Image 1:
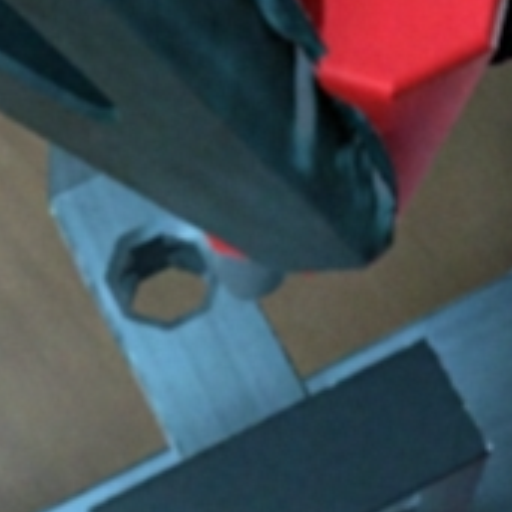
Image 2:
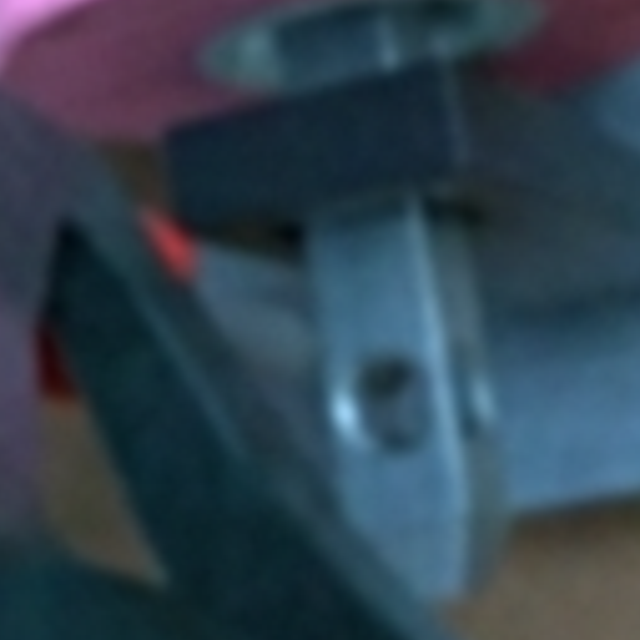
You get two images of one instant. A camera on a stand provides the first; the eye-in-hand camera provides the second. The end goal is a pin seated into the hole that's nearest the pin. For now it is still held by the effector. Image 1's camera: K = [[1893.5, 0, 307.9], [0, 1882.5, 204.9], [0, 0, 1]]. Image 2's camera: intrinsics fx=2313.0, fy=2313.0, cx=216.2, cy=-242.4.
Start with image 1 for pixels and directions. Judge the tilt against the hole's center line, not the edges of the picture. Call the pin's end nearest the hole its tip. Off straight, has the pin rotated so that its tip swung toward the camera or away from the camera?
Away from the camera
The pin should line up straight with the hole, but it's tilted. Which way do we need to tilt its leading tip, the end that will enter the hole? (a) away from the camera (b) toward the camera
b
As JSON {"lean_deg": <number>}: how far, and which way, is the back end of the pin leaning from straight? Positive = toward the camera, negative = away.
{"lean_deg": 2}
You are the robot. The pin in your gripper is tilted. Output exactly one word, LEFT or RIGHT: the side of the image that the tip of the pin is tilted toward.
LEFT
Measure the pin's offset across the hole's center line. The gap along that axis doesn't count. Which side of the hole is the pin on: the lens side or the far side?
the lens side
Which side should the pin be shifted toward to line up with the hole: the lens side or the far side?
the far side
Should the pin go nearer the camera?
No
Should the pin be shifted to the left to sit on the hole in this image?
Yes
